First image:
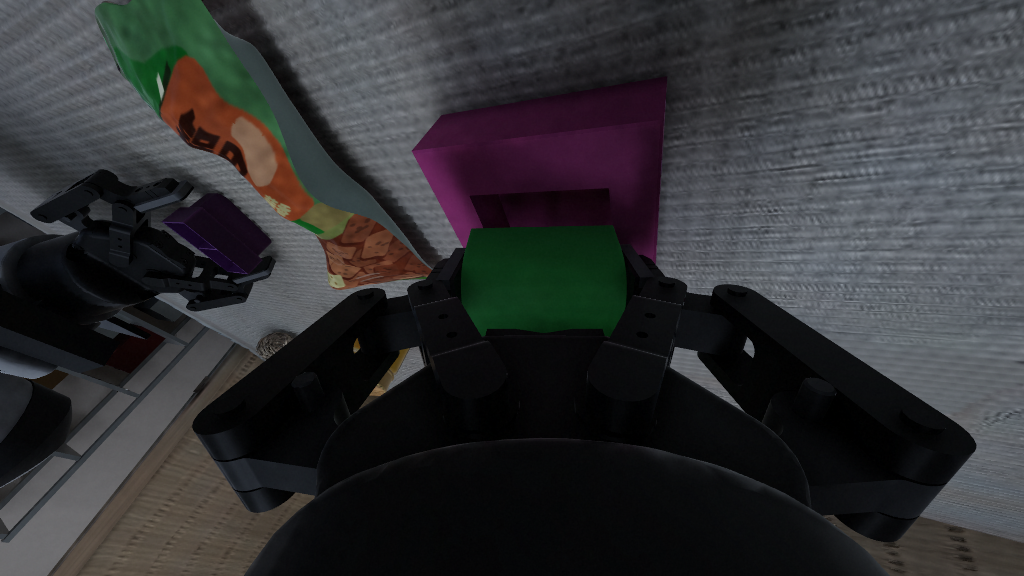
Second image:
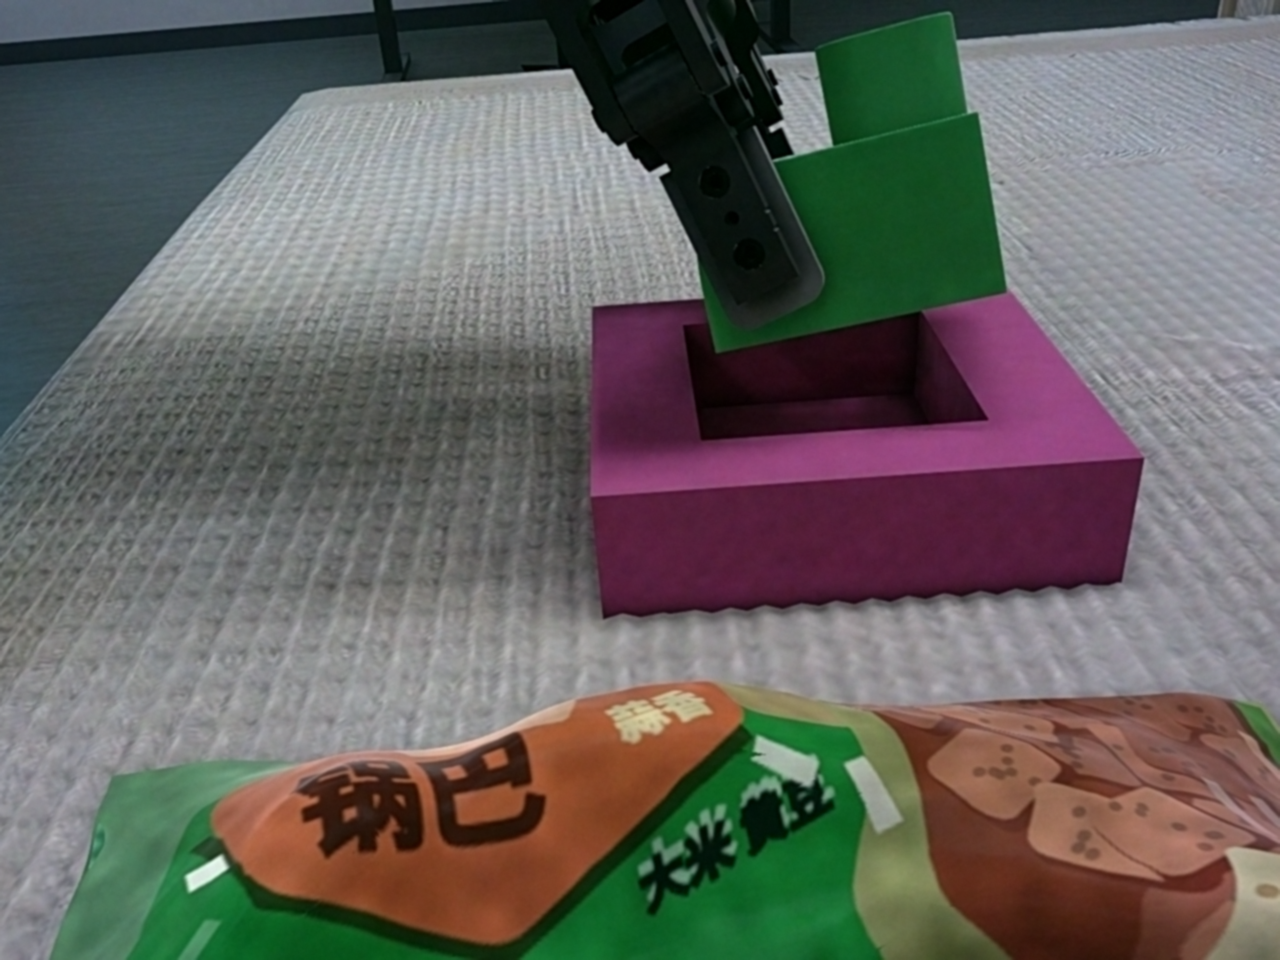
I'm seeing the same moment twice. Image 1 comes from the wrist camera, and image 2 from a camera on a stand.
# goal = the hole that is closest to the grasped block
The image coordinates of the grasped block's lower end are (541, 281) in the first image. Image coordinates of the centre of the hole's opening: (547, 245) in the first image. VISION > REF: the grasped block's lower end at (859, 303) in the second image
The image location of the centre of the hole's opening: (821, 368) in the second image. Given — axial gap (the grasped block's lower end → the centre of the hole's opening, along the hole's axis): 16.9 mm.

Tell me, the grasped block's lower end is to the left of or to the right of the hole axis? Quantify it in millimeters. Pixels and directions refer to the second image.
right, 8.9 mm
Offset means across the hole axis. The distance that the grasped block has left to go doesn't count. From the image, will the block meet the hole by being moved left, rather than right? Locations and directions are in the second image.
Yes
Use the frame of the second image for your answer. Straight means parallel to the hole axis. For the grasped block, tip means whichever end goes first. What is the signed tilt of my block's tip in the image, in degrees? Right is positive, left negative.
12°
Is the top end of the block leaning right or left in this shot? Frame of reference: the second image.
Left.
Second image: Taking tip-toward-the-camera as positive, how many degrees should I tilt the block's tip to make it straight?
-15 degrees
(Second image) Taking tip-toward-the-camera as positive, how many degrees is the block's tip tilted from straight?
15 degrees
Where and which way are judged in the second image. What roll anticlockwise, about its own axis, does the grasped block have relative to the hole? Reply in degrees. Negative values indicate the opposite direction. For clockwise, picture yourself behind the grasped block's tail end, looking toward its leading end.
-11
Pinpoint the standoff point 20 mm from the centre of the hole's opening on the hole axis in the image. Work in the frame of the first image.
(537, 274)
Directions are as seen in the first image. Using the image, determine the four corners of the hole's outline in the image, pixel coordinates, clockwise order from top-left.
(468, 195), (609, 187), (616, 288), (507, 282)
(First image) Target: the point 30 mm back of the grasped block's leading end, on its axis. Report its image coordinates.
(541, 325)
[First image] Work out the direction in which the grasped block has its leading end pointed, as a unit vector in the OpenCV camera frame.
[0.05, -0.65, 0.76]
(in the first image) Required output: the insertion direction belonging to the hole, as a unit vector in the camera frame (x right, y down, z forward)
[0.29, -0.78, 0.55]
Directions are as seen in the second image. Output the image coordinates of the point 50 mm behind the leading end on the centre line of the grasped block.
(819, 90)
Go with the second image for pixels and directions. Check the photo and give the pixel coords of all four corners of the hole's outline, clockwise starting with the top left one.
(682, 324), (920, 307), (989, 420), (700, 441)
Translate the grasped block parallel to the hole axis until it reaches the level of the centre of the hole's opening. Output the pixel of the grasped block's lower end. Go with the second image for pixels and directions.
(857, 367)
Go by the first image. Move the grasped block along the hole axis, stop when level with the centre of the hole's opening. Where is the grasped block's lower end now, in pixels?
(548, 257)
